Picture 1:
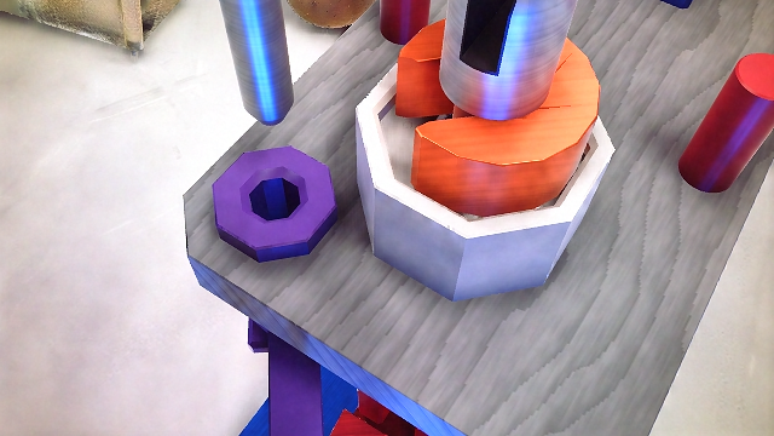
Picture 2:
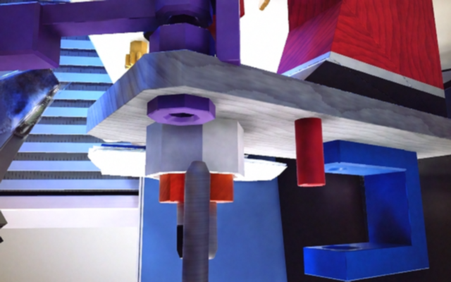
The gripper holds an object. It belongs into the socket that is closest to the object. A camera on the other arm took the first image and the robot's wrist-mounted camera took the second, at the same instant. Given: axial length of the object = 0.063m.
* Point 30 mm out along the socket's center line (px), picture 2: (180, 225)
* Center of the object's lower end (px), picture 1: (271, 115)
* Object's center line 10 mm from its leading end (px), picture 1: (262, 65)
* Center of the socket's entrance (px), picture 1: (273, 194)
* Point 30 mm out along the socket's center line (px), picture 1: (244, 46)
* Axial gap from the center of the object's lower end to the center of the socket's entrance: 13 mm

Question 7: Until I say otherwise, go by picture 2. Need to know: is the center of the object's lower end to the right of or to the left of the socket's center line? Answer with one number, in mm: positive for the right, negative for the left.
5

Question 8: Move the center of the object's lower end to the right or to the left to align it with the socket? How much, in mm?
5 mm left
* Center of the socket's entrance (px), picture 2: (181, 117)
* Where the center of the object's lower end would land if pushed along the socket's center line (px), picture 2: (198, 118)
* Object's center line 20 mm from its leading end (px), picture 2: (196, 235)

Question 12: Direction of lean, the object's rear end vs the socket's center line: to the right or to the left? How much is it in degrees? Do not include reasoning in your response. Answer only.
1.2 degrees left
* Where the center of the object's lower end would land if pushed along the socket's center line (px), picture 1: (280, 169)
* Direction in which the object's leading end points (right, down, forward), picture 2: [0.01, -0.98, 0.19]
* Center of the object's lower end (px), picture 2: (198, 161)
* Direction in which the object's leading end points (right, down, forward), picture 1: [-0.02, 0.52, 0.85]

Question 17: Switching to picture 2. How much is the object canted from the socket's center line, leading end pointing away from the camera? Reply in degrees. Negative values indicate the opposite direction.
-0.2
